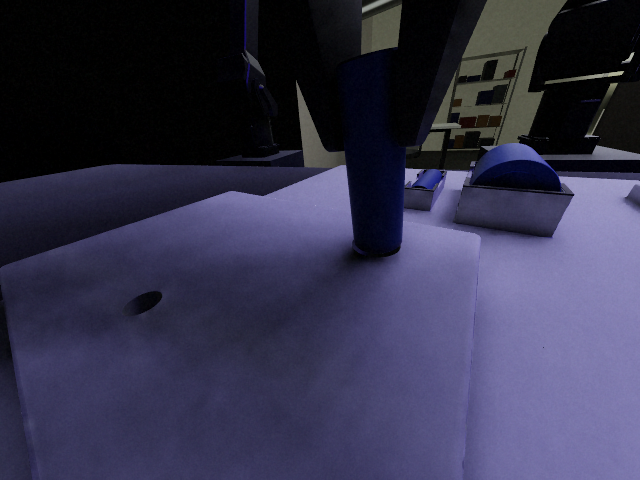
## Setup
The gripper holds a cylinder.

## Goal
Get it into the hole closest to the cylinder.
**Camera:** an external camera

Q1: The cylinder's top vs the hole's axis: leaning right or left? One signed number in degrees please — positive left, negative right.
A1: 5

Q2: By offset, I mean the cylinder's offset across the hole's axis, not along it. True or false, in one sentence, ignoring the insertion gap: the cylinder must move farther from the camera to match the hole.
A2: True, it must move farther from the camera.

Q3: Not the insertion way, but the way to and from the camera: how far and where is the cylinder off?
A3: 2.0 mm too close to the camera

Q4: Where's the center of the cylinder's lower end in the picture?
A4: [377, 240]

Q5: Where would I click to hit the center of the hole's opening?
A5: [375, 243]

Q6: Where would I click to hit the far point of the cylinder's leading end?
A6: [378, 228]

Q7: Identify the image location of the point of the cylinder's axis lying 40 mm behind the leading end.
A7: [372, 106]

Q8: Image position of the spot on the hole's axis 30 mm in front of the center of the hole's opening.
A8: [381, 155]

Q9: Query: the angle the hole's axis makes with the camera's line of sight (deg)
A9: 60°

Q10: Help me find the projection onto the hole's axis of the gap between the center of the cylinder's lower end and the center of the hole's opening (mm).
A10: 2.6 mm

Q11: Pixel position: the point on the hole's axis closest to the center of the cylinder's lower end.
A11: [376, 237]

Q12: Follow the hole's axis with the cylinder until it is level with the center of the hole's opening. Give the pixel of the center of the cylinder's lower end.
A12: [377, 246]
